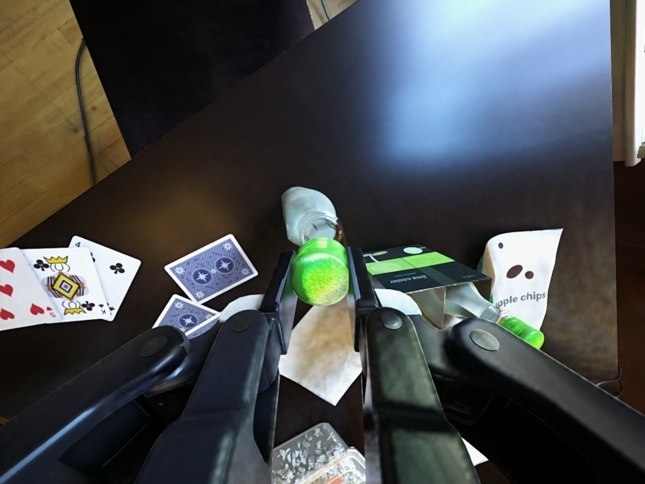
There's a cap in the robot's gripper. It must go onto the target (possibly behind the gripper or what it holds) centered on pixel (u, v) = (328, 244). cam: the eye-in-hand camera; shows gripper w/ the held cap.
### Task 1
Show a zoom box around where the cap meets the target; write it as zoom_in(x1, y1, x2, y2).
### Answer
zoom_in(270, 210, 370, 310)
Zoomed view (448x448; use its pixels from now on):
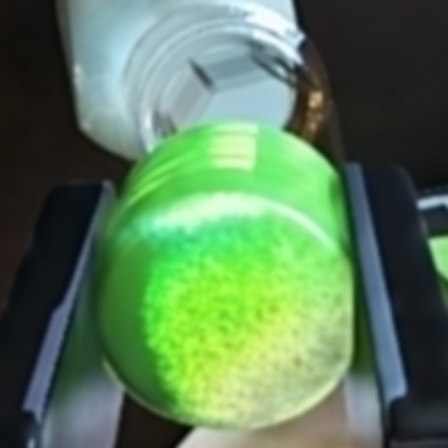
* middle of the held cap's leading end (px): (233, 232)
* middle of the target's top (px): (260, 154)
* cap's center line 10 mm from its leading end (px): (228, 279)
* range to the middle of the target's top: 10.1 cm
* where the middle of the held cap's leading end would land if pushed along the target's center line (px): (222, 211)
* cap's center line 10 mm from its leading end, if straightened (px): (255, 271)
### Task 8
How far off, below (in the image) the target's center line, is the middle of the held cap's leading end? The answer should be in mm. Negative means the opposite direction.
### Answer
+6.6
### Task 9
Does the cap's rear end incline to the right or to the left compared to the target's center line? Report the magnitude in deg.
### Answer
15° left
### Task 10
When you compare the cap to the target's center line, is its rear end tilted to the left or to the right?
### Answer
left
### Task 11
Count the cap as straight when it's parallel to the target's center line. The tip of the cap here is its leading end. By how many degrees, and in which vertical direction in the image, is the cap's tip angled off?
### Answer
4° up
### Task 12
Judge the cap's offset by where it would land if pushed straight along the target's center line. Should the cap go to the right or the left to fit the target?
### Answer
It should go to the right.
